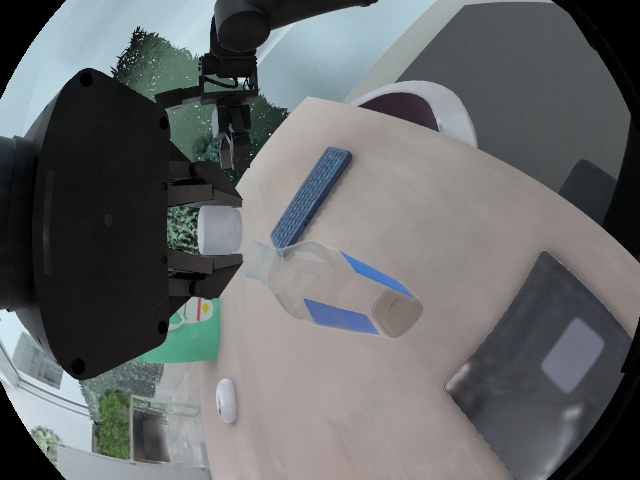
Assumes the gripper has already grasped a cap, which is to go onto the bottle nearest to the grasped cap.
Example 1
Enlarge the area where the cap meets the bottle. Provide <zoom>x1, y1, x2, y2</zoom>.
<zoom>170, 190, 300, 320</zoom>
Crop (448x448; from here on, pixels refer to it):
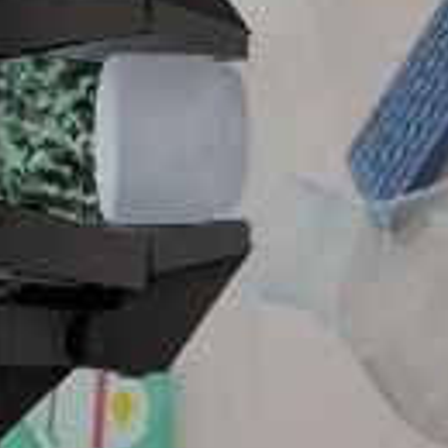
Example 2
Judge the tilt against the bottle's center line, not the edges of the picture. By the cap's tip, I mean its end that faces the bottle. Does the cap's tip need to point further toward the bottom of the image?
Yes
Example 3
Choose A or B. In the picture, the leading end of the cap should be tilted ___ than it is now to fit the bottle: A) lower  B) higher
A
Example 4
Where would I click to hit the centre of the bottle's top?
[281, 237]
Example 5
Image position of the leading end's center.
[227, 138]
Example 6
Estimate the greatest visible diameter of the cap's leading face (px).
150
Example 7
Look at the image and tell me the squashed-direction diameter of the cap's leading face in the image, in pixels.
43
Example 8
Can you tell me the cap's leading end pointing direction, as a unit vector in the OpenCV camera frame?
[0.80, -0.01, 0.60]
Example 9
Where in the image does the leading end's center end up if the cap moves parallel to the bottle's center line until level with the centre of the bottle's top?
[306, 173]
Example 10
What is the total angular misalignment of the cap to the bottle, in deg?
22
